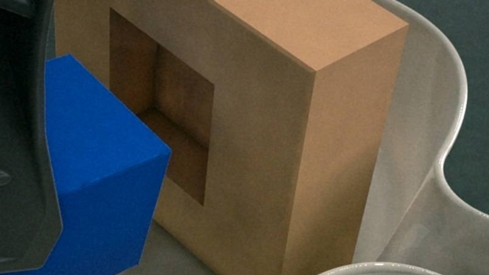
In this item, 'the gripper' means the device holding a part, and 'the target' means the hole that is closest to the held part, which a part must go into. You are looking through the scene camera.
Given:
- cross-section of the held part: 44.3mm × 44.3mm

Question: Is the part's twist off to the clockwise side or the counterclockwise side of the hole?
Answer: clockwise

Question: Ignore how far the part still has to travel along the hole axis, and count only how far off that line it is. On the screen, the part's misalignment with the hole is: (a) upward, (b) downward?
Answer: (b) downward

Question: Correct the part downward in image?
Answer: No

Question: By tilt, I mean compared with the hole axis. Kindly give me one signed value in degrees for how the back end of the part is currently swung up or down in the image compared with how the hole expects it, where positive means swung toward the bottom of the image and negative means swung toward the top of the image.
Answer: -4°

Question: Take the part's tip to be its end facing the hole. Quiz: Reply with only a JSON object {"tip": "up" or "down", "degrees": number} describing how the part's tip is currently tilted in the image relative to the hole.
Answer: {"tip": "down", "degrees": 4}

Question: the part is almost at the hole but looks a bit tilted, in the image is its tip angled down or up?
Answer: its tip is angled down.

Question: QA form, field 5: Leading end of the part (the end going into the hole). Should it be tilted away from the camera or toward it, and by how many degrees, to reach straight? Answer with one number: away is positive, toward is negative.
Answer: -6°

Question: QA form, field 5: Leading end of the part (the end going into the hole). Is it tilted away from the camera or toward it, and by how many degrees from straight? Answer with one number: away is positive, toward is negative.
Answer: 6°
